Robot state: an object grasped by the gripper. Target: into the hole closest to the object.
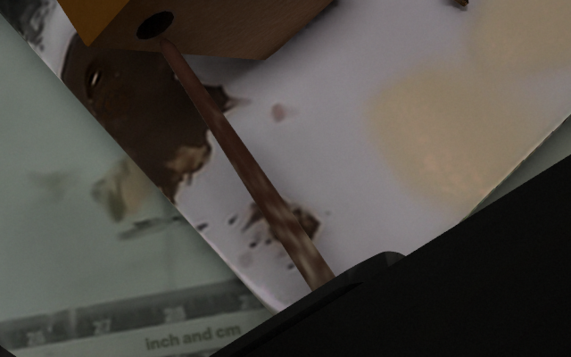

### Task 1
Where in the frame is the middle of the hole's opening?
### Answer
(155, 25)
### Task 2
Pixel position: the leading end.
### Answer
(162, 40)
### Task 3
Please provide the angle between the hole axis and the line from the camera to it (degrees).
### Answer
64 degrees
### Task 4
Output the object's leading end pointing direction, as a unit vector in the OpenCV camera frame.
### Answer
[-0.55, -0.83, 0.07]
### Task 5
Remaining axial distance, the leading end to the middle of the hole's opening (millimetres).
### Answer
1 mm
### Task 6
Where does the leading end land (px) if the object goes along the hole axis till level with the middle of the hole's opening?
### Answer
(160, 37)
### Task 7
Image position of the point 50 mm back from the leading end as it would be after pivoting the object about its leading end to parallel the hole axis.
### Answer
(296, 241)
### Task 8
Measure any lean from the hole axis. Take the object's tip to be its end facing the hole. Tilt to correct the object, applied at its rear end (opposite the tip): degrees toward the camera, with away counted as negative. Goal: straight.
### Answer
4°
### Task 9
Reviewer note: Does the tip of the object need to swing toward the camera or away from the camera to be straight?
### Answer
The tip needs to swing 4° away from the camera.
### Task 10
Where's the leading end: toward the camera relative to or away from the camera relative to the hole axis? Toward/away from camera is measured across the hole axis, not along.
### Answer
away
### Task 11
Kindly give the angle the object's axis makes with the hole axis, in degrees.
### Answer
4 degrees
